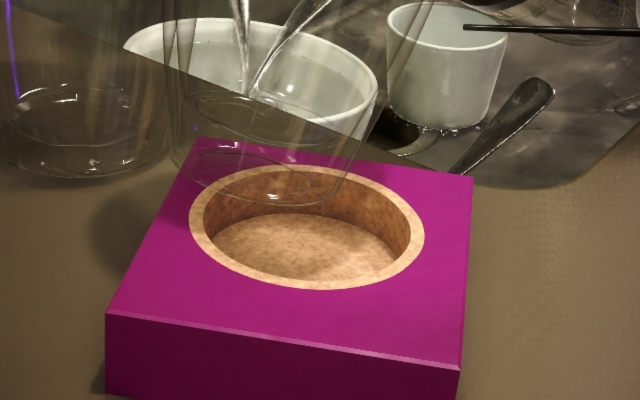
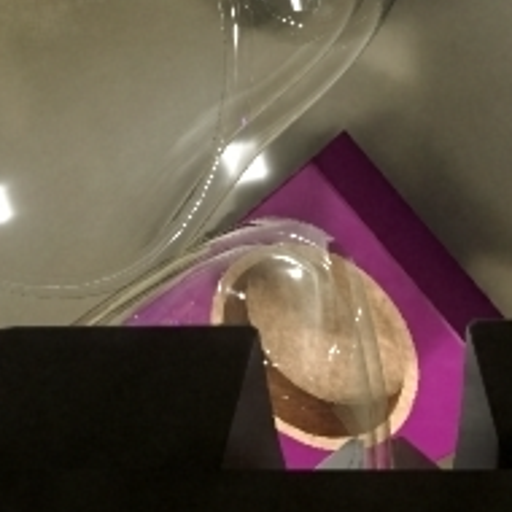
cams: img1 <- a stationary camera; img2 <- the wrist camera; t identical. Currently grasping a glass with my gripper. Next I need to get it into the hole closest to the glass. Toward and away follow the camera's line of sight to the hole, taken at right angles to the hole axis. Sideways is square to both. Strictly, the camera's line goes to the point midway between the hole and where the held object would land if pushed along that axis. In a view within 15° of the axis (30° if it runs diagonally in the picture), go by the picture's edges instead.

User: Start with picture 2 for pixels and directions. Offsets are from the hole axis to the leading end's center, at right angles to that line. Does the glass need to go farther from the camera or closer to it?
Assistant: Farther from the camera, by 13.2 mm.

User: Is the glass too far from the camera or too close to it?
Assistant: Too close to the camera, by 13.2 mm.

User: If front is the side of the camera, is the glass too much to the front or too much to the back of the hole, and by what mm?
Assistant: Too much to the front, 13.2 mm.

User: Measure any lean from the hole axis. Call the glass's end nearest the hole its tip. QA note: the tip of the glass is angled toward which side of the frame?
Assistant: Left

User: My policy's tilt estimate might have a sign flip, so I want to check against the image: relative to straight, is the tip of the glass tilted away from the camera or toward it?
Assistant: The tip is tilted away from the camera.

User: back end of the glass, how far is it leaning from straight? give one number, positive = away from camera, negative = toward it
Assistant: -9°

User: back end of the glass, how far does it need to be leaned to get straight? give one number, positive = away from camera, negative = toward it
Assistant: +9°

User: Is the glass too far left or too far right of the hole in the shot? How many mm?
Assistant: Left, 14.8 mm

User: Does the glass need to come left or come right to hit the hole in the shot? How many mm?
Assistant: Right, 14.8 mm
